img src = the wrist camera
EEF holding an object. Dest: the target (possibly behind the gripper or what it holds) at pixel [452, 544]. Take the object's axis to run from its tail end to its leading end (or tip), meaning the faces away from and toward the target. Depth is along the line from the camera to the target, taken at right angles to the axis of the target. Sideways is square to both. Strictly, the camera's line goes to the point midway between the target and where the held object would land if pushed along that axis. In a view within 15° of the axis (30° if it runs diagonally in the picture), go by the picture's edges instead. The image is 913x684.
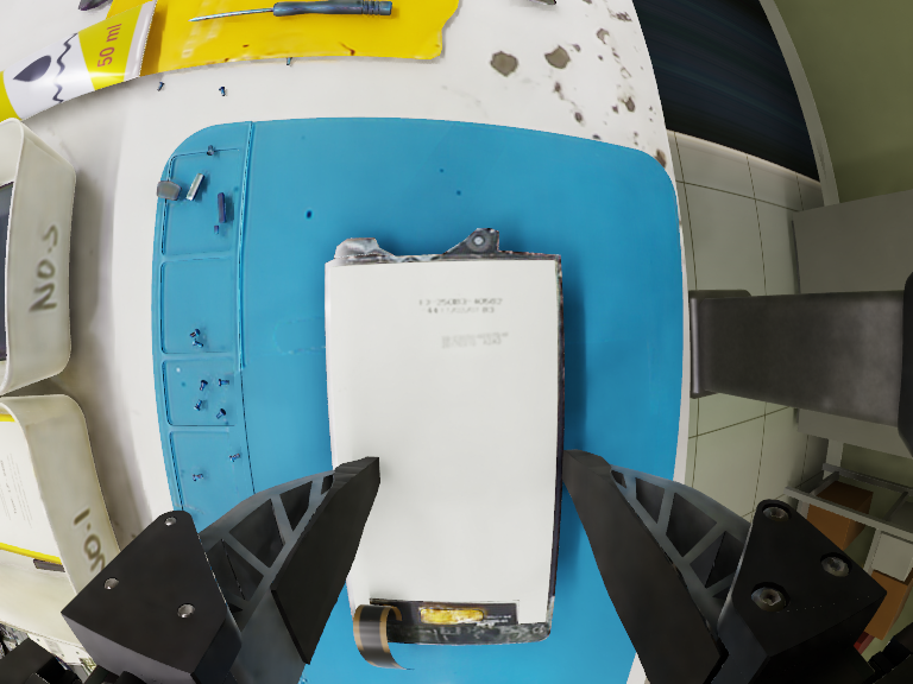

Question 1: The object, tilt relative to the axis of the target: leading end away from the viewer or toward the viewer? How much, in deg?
7 degrees away
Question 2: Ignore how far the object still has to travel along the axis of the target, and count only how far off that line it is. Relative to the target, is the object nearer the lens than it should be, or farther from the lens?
Nearer
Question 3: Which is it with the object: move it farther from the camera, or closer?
Move it farther from the camera, 29 mm.
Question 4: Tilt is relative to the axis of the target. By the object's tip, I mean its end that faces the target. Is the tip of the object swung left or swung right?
It's swung right.
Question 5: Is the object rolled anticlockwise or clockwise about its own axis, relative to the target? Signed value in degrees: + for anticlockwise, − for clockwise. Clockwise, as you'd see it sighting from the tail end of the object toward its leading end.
+1
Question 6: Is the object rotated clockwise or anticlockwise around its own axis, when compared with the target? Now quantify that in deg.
1 degree anticlockwise
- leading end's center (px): [446, 491]
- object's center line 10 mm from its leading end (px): [444, 504]
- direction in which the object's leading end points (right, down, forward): [0.03, -0.02, 1.00]
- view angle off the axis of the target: 33 degrees
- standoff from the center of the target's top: 16 mm
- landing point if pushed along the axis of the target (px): [437, 473]
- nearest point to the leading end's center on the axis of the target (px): [462, 566]
